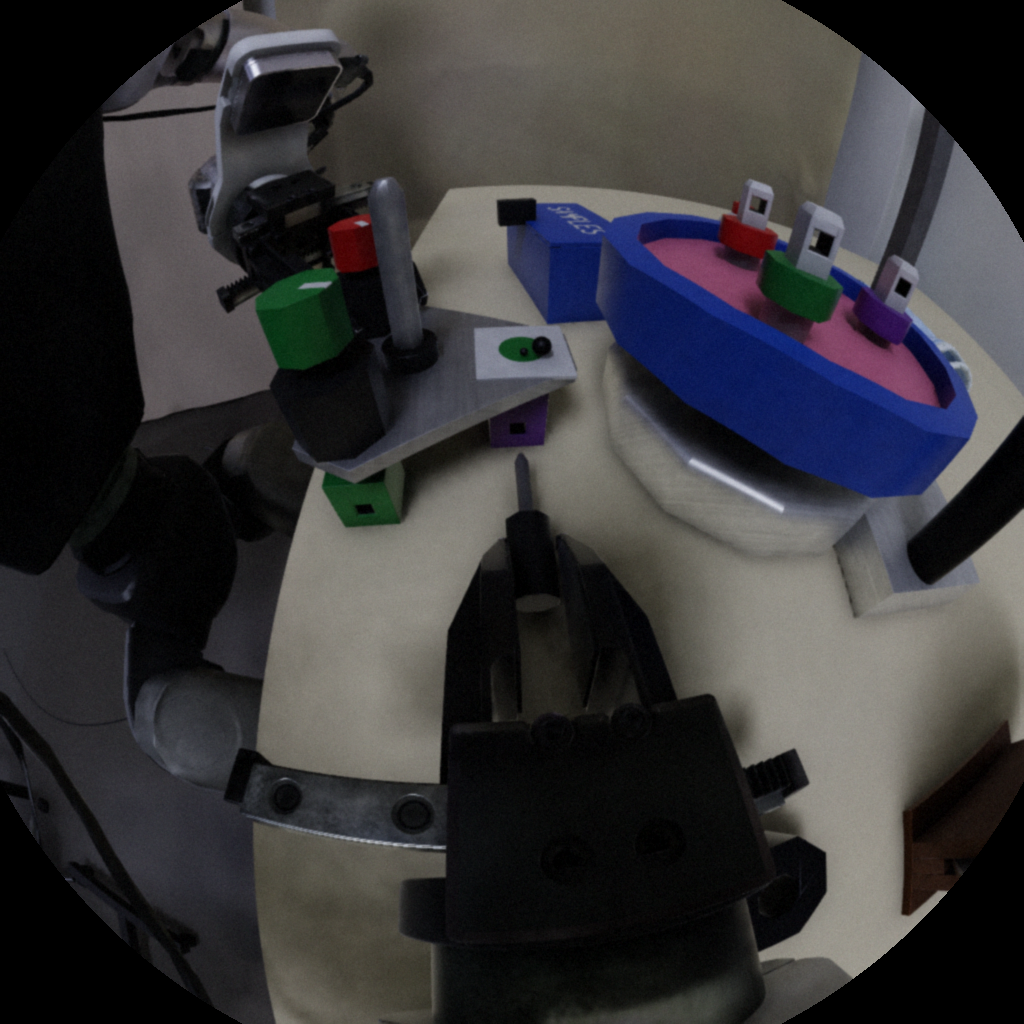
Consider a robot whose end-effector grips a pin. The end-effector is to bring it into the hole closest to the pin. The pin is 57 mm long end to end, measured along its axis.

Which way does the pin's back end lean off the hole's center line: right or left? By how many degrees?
Left, 1 degree
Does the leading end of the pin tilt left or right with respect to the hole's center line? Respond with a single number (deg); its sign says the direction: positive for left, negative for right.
-1
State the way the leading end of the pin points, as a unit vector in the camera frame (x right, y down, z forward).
[-0.06, -0.83, 0.56]
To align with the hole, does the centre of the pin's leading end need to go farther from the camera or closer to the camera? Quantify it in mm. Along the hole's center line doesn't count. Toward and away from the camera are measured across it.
Farther, 2.5 mm
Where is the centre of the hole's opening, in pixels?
(518, 429)
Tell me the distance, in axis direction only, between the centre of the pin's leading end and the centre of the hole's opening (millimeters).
15.3 mm
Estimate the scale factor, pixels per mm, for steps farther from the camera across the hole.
1.8
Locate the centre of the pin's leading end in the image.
(520, 454)
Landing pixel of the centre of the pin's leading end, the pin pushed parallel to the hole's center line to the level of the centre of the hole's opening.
(516, 425)
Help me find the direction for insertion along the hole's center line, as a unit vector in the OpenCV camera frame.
[-0.09, -0.83, 0.55]
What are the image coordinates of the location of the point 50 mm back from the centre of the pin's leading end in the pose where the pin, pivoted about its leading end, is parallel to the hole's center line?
(537, 581)
